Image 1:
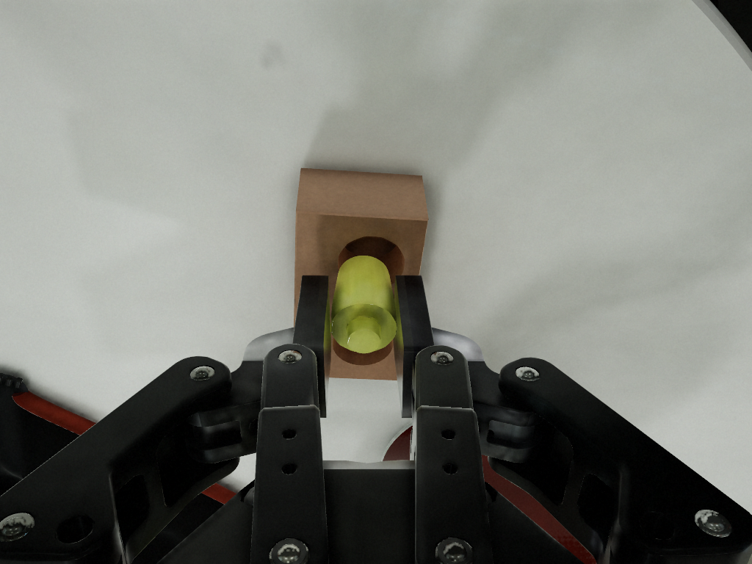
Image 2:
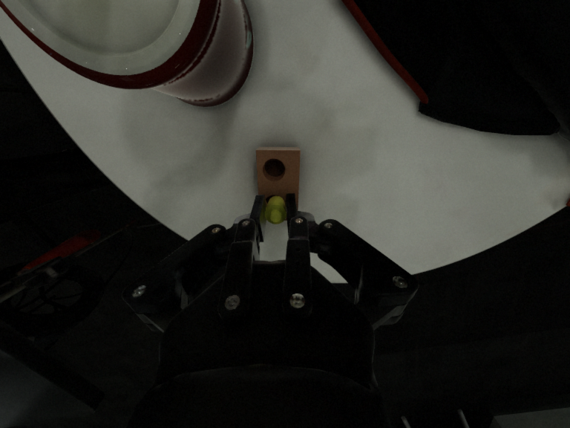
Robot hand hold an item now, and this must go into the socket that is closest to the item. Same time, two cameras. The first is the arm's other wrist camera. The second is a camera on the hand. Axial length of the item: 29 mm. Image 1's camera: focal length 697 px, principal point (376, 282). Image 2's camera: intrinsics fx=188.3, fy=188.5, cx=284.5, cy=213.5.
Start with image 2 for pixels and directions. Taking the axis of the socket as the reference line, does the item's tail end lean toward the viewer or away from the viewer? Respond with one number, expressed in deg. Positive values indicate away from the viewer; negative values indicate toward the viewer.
1
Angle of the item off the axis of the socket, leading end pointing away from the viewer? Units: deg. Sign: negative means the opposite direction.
-1
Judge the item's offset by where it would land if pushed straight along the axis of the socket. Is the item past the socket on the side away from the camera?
No
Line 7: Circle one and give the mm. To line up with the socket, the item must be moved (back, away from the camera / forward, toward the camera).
Back, away from the camera, 3 mm
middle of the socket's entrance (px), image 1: (371, 264)
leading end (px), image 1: (363, 275)
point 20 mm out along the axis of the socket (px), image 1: (372, 307)
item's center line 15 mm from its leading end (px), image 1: (363, 308)
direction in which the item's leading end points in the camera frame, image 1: [-0.02, -0.62, 0.79]
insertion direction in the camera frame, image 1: [-0.02, -0.63, 0.78]
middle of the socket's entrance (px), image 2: (274, 205)
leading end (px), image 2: (276, 203)
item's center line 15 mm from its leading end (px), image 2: (276, 210)
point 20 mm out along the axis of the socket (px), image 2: (273, 213)
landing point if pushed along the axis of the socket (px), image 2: (276, 202)
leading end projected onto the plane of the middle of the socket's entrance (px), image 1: (363, 270)
